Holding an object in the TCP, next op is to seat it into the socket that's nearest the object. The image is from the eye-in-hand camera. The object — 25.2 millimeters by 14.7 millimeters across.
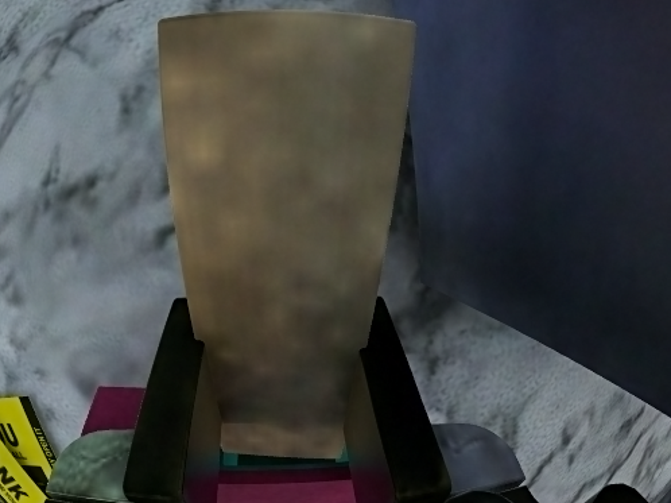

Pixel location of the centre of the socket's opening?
[285, 431]
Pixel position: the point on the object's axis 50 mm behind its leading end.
[283, 215]
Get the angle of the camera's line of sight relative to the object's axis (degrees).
33°
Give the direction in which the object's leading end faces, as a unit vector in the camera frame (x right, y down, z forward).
[-0.04, 0.78, 0.63]
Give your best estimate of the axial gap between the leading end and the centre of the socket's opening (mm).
3.9 mm
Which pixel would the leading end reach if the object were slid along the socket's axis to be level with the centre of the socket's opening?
[283, 438]
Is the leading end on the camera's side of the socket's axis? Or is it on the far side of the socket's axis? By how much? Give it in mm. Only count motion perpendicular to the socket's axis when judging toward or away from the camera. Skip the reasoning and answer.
camera's side, 1.8 mm
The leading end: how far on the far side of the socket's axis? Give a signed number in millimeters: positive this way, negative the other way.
-1.8
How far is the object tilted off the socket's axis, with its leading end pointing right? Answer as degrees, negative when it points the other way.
-1
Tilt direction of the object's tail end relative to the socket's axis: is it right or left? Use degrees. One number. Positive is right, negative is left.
1
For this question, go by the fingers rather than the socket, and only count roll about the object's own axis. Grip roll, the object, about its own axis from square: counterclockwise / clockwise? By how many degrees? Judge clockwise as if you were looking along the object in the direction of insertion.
clockwise, 6°
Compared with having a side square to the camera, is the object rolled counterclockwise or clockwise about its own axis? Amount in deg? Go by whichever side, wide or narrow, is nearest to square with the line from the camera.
clockwise, 4°
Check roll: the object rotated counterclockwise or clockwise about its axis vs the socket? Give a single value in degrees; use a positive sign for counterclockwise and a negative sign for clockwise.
-5
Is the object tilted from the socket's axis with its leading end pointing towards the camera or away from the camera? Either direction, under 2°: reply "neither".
neither
